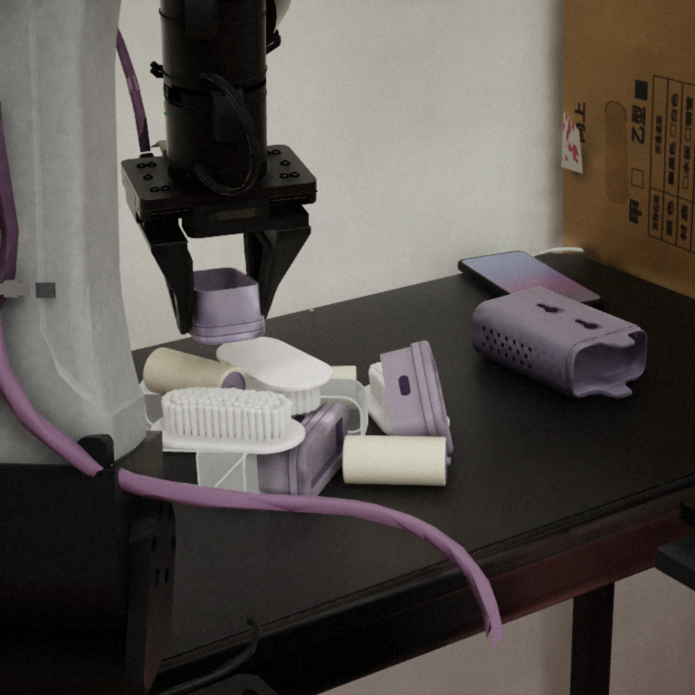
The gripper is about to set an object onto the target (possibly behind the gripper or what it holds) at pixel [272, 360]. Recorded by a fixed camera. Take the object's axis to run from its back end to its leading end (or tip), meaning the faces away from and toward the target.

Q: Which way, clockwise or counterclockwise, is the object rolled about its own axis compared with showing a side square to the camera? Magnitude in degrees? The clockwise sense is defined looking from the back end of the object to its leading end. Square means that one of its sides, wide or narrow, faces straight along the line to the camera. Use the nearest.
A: counterclockwise, 12°
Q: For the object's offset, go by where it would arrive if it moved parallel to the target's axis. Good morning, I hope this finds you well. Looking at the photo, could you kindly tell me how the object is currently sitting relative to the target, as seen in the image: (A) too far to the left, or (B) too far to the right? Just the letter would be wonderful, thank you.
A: A
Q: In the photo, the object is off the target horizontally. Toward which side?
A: The left side
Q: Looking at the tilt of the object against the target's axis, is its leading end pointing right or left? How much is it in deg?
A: right, 1°
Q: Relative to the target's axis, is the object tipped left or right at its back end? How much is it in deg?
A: left, 1°
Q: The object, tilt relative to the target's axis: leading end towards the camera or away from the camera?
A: towards
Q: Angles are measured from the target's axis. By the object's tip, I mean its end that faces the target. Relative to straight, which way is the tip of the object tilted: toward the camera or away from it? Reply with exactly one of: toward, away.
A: toward
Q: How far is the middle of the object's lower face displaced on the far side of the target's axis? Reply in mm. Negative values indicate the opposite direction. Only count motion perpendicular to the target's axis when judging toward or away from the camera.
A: -12.6
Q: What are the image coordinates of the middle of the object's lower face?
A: [221, 330]
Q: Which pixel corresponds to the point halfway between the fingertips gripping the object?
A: [221, 324]
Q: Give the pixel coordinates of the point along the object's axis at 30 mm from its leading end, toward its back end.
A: [217, 282]
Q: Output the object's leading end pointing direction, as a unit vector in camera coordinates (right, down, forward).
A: [0.07, 0.97, 0.24]
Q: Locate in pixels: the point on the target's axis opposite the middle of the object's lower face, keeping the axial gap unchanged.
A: [270, 319]
